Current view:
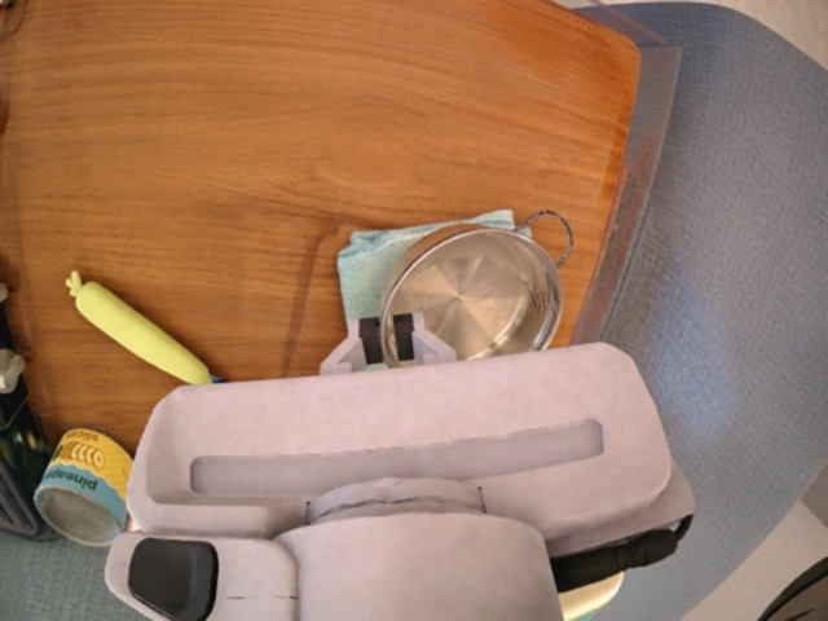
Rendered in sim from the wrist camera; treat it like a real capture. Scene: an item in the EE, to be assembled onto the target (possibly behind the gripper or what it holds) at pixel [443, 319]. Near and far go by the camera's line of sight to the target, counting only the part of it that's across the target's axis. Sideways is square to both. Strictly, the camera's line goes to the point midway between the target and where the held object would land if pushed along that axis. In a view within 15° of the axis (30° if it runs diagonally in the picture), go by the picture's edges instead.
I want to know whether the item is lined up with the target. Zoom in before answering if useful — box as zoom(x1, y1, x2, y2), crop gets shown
zoom(240, 60, 590, 410)
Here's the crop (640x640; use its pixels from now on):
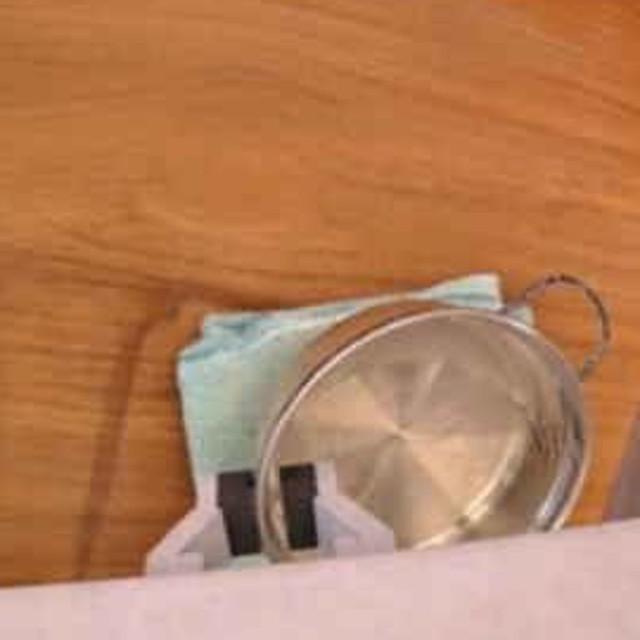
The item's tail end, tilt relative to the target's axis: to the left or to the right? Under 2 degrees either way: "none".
none
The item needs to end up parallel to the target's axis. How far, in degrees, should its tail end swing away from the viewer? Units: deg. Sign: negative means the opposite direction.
-1
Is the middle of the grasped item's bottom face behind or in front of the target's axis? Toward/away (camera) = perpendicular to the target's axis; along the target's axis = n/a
in front
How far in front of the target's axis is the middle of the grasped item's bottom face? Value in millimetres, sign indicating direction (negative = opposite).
+9.0
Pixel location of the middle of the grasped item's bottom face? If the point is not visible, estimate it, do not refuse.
[397, 436]
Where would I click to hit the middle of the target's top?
[372, 474]
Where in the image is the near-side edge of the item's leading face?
[320, 333]
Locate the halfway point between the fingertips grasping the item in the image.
[268, 483]
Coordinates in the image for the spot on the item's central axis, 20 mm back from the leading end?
[422, 466]
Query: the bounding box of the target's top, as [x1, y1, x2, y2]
[179, 296, 536, 636]
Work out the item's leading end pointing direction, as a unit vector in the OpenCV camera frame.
[-0.25, -0.46, 0.85]
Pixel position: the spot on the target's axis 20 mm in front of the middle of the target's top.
[393, 505]
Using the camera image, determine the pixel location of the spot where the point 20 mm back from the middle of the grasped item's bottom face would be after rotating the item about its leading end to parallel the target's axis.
[422, 465]
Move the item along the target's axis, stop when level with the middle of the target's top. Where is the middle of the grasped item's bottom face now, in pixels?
[391, 429]
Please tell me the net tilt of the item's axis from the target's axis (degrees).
1
